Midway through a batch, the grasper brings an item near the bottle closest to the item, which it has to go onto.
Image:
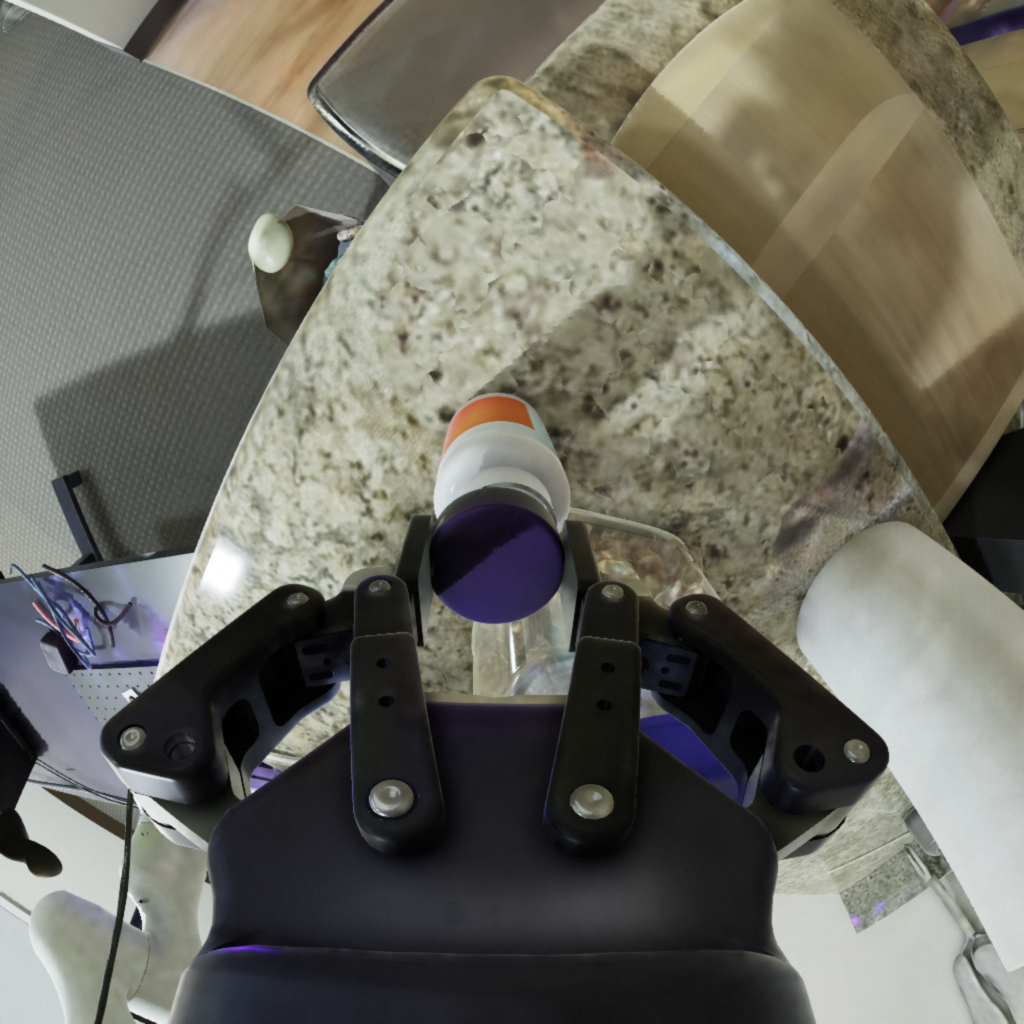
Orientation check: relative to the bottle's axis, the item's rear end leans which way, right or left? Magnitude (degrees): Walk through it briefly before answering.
Leading end at (494, 546)
10 mm back along its center line: (496, 562)
If it were straight, that would be at (495, 562)
The difference has a component of 0.5 px right
At about 3.42 px/mm, that's 0.5 / 3.42 = 0.1 mm
Its rear end leans asin(0.1 / 10) = 1° that way, so its leading end points left
Answer: right, 1°
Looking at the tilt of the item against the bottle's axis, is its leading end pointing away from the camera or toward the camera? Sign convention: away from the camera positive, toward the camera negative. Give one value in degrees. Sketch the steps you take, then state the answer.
Leading end at (494, 546)
10 mm back along its center line: (496, 562)
If it were straight, that would be at (495, 562)
The difference has a component of 0.1 px away from the camera
At about 2.95 px/mm, that's 0.1 / 2.95 = 0.0 mm
Its rear end leans asin(0.0 / 10) = 0° that way
Answer: 0
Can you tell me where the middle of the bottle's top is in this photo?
(505, 531)
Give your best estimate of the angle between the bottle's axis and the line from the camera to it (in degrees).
27°
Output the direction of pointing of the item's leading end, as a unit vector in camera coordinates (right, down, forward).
[-0.07, -0.42, 0.91]
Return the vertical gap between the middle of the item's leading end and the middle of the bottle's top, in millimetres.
9.3 mm
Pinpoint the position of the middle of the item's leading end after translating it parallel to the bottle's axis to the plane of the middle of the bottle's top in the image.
(494, 532)
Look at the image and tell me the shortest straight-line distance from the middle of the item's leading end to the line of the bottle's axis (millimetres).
3.7 mm
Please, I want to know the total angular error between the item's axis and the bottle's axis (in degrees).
1°
